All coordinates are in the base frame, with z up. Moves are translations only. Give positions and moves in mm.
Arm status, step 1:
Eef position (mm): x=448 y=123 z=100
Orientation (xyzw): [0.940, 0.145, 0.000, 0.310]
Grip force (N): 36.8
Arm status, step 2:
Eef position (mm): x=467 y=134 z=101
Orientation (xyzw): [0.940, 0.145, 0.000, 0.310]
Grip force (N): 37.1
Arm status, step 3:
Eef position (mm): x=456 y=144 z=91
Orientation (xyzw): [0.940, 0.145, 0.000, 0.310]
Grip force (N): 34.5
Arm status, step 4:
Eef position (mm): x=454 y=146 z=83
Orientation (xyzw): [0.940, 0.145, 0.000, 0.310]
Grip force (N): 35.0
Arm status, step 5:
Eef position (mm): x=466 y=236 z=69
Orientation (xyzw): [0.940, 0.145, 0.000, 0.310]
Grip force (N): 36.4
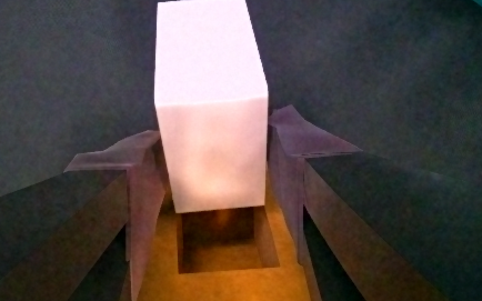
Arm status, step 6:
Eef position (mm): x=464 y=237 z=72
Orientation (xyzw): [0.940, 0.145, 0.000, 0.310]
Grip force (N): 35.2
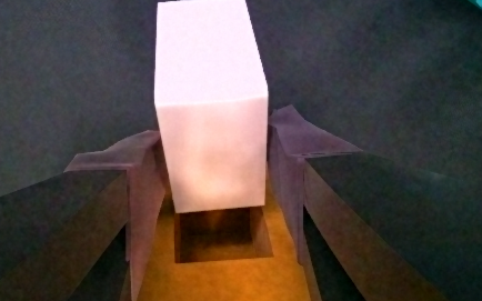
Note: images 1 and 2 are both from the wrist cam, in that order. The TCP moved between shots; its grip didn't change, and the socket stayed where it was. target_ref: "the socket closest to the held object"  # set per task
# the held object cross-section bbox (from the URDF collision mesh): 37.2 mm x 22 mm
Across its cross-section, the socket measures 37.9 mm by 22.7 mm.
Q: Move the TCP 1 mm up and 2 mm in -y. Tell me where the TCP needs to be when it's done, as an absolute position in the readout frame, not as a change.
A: x=464 y=235 z=73

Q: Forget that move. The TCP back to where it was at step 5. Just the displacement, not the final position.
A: x=2 y=-1 z=-3
